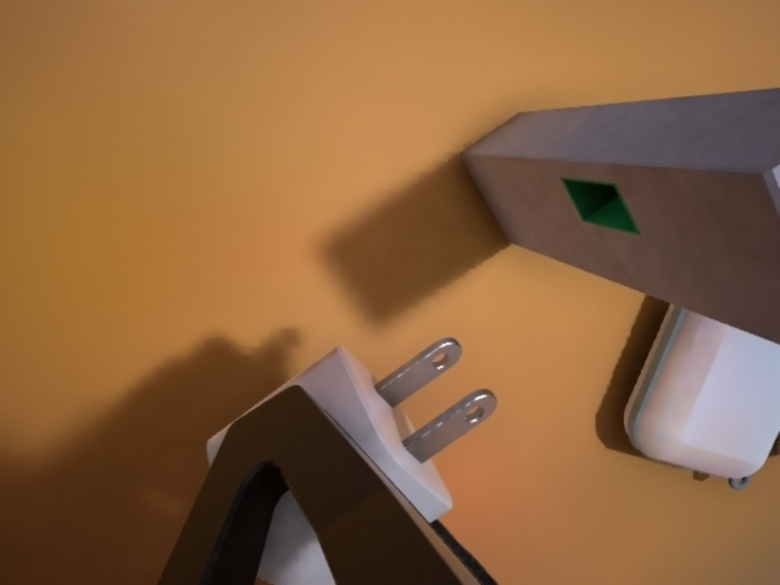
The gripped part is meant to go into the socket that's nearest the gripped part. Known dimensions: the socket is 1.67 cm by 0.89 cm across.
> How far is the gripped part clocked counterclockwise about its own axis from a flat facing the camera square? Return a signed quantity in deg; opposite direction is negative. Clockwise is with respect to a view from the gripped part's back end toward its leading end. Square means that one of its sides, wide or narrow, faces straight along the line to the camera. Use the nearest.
36
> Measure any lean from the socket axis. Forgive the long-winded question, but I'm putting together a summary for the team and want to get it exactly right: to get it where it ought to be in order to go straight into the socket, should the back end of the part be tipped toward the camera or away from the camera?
Toward
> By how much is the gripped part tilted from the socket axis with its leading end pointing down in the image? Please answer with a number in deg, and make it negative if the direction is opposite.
0
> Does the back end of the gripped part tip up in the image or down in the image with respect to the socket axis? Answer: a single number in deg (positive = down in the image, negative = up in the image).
0
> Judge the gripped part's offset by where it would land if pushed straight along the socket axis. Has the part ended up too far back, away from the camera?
No
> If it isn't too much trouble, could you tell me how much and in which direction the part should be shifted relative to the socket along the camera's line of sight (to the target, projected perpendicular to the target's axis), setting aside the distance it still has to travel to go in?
0.8 mm away from the camera
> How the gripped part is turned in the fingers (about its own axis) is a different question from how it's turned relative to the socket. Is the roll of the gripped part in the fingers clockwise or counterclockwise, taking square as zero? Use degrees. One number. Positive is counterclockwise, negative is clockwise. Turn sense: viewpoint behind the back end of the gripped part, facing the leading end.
-9
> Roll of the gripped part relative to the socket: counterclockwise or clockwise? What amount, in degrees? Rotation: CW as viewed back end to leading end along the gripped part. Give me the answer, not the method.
clockwise, 26 degrees
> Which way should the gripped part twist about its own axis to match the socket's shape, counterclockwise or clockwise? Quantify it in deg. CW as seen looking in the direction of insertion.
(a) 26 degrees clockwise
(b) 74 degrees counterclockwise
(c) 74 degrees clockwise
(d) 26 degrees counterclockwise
d
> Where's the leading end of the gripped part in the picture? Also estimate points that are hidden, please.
(476, 368)
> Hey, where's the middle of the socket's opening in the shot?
(597, 204)
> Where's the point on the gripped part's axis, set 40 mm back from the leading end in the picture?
(282, 503)
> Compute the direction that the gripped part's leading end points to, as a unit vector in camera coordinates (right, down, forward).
[0.81, -0.58, -0.06]
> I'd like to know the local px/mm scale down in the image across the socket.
5.8
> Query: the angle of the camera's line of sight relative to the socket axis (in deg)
68 degrees
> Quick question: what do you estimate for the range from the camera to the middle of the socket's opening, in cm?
11.8 cm
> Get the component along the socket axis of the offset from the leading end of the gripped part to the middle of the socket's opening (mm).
33.6 mm
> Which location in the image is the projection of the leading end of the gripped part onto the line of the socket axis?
(438, 314)
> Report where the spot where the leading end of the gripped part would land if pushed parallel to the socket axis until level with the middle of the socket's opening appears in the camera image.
(638, 254)
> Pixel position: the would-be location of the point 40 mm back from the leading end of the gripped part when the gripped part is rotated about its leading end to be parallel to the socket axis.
(274, 509)
